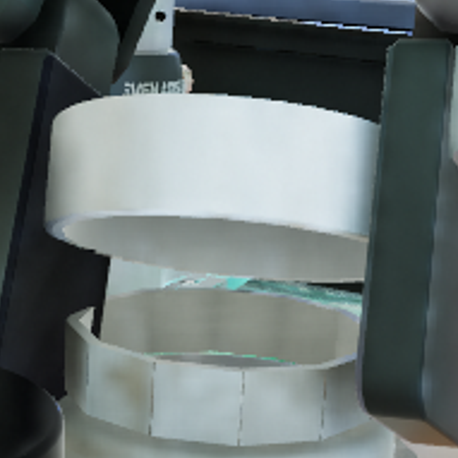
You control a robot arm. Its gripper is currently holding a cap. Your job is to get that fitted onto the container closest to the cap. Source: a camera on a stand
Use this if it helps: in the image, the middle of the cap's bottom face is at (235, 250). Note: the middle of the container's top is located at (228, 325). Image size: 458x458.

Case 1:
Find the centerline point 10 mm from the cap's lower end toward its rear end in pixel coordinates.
(244, 161)

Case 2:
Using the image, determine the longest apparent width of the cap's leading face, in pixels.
383 px

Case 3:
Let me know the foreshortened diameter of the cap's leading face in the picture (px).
62 px

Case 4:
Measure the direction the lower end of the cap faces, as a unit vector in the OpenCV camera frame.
[-0.08, 0.99, -0.09]

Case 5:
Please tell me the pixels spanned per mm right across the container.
8.8

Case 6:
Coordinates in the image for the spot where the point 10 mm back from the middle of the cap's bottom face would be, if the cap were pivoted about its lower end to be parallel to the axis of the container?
(241, 160)

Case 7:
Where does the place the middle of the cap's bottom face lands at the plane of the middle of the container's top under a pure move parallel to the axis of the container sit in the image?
(230, 335)

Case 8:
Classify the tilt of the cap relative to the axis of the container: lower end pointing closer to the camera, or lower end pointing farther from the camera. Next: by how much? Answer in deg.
Closer, 21 degrees

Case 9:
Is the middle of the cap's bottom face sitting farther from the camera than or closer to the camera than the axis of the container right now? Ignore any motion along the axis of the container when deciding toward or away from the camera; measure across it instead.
Closer

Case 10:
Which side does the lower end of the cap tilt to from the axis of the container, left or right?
Left

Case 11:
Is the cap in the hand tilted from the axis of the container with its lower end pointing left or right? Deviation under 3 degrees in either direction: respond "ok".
ok
